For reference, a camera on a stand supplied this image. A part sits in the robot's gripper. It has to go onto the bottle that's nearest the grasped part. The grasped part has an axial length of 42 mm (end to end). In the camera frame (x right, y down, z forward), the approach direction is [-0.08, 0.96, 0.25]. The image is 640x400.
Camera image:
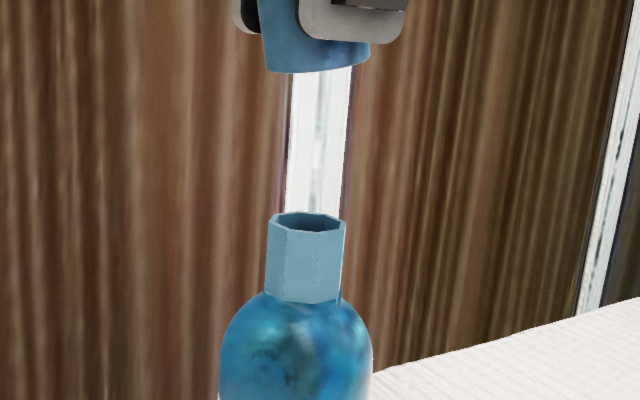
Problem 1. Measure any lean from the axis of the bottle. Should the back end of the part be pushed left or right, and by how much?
Right, 10.8°
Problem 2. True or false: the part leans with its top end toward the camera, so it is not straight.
True
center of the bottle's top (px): (307, 221)
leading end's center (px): (318, 63)
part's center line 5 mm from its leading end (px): (315, 41)
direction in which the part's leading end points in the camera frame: [0.11, 0.93, 0.34]
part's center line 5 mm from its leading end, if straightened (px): (319, 41)
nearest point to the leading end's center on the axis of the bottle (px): (320, 64)
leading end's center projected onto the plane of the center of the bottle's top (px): (305, 218)
